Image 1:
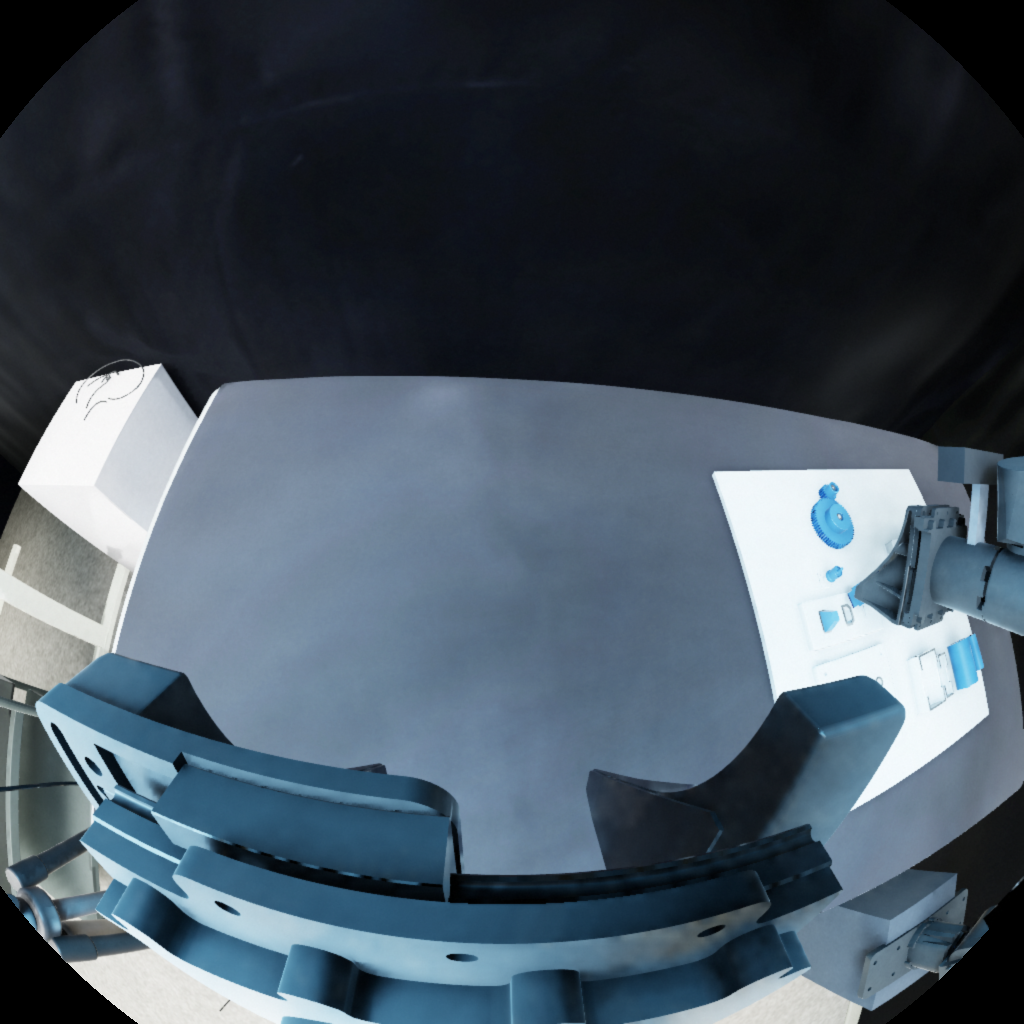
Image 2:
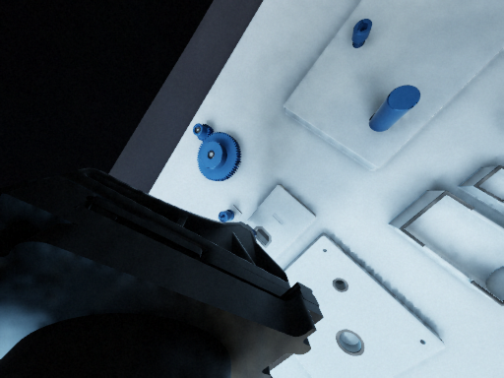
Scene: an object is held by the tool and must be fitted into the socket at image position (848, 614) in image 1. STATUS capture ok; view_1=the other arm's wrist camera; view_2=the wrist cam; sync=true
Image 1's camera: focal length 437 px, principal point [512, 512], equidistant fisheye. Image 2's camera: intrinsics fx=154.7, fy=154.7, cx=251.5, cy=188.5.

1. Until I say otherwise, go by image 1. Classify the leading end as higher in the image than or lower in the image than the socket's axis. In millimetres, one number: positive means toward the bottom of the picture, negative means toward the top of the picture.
-11.9
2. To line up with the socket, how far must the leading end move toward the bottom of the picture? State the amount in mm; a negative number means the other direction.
11.9
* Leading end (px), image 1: [852, 600]
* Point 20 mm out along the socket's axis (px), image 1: [860, 608]
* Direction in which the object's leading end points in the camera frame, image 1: [-0.06, 0.54, 0.84]
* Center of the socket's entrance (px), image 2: [262, 235]
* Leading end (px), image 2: [249, 230]
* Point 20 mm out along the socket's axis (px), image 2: [255, 241]
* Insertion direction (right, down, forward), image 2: [0.39, 0.02, 0.92]
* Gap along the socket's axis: 12.3 mm
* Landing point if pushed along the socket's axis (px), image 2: [254, 228]
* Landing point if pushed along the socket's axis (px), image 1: [844, 604]
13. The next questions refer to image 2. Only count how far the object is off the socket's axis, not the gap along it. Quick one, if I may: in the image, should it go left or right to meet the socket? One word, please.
right
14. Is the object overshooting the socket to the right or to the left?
left
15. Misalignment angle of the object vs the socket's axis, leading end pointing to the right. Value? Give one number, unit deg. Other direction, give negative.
1
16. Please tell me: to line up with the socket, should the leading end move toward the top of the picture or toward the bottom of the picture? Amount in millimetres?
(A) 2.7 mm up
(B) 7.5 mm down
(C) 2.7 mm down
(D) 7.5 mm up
B
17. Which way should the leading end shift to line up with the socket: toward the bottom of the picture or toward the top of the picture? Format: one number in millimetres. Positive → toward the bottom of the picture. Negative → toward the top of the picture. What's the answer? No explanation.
7.5
